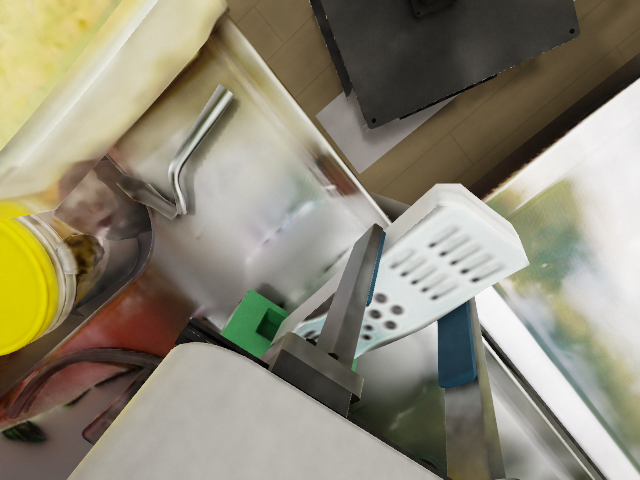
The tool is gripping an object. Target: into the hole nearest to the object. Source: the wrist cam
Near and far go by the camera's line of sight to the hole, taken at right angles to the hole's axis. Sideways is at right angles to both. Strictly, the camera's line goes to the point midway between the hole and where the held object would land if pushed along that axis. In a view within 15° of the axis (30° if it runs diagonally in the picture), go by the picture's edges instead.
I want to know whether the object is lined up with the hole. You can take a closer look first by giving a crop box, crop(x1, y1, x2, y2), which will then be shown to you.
crop(200, 130, 550, 480)
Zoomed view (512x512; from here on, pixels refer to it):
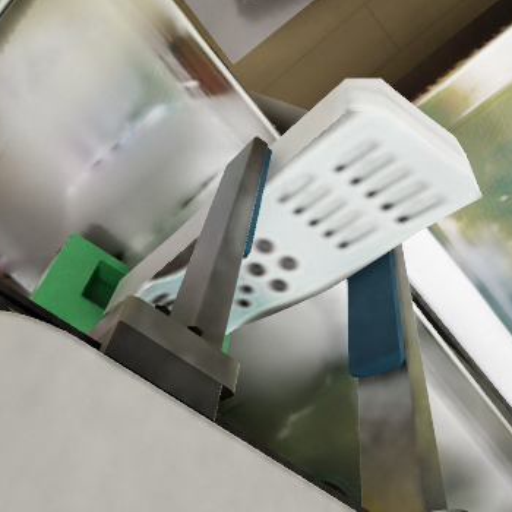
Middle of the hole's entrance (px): (130, 301)
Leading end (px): (150, 323)
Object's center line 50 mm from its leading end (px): (201, 287)
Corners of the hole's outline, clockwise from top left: (99, 258), (175, 306), (163, 346), (80, 295)
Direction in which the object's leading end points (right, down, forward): [-0.54, 0.58, 0.61]
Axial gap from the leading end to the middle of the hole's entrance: 6.1 mm
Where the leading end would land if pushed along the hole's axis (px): (145, 327)

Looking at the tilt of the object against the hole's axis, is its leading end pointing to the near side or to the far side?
Near side

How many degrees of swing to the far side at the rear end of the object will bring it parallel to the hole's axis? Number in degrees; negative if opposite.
-2

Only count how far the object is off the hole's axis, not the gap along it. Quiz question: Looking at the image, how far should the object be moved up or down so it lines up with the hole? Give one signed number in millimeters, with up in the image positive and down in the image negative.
+17.0 mm

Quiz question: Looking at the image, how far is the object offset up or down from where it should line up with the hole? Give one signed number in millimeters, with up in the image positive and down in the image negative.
-17.0 mm

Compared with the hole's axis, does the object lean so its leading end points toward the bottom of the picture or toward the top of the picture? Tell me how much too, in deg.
Up, 1 degree

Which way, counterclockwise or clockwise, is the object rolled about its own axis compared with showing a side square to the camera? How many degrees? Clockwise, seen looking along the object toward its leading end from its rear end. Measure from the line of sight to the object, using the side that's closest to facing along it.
Counterclockwise, 31 degrees
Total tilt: 2 degrees
